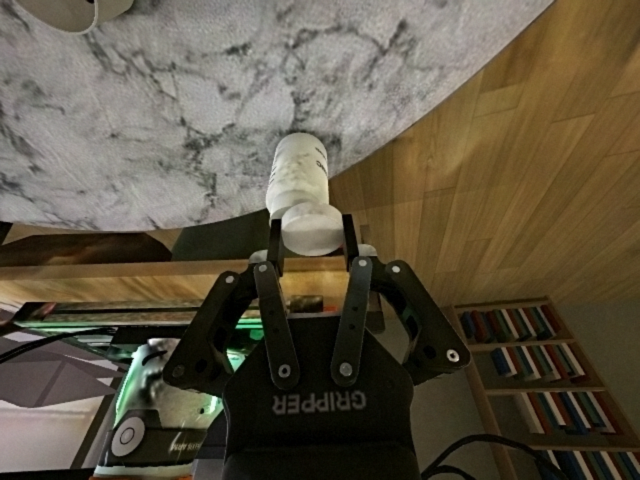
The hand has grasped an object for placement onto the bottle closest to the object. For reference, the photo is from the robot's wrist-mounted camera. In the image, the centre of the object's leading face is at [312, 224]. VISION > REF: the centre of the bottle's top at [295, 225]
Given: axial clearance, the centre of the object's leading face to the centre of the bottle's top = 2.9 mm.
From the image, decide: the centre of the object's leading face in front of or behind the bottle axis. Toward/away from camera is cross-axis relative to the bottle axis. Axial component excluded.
in front
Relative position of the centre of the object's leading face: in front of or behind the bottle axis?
in front
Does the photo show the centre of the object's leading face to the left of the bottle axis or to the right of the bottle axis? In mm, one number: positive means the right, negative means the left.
13
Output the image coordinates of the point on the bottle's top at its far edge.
[295, 241]
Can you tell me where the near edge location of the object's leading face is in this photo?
[315, 201]
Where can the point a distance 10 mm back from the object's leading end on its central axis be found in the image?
[312, 235]
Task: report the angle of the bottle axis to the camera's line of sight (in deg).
48.5°
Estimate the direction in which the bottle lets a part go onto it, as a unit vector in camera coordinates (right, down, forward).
[0.00, -0.79, 0.62]
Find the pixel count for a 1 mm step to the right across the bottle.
1.3
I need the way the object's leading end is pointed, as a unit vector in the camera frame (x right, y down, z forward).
[-0.03, -0.78, 0.62]
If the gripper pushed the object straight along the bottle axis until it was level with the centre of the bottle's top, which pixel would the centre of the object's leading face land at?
[312, 222]
